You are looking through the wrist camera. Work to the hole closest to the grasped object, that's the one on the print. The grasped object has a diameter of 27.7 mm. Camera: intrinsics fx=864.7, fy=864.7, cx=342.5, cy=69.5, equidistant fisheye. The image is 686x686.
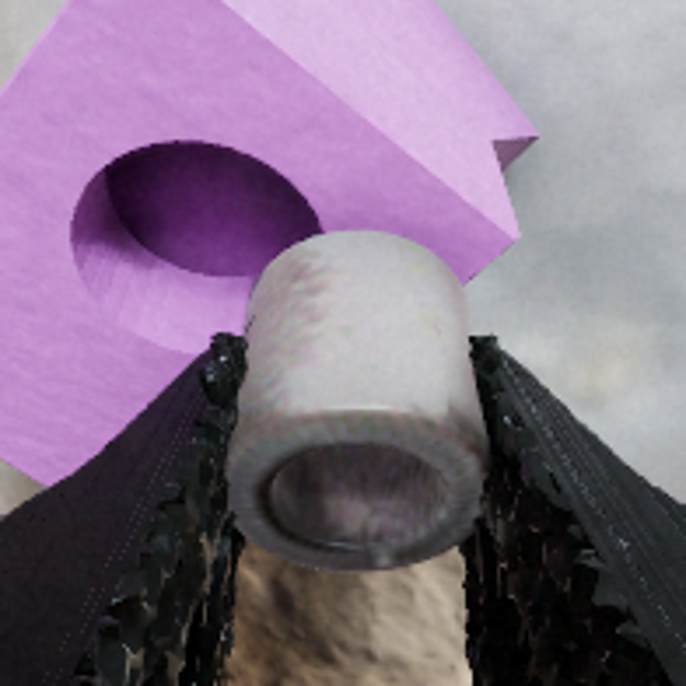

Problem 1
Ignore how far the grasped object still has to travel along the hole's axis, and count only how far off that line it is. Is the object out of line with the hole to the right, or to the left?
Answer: right
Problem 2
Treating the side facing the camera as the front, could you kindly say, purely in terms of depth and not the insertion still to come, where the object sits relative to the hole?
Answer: Behind it
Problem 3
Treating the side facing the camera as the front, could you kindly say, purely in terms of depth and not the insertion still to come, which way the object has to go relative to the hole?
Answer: Toward the front
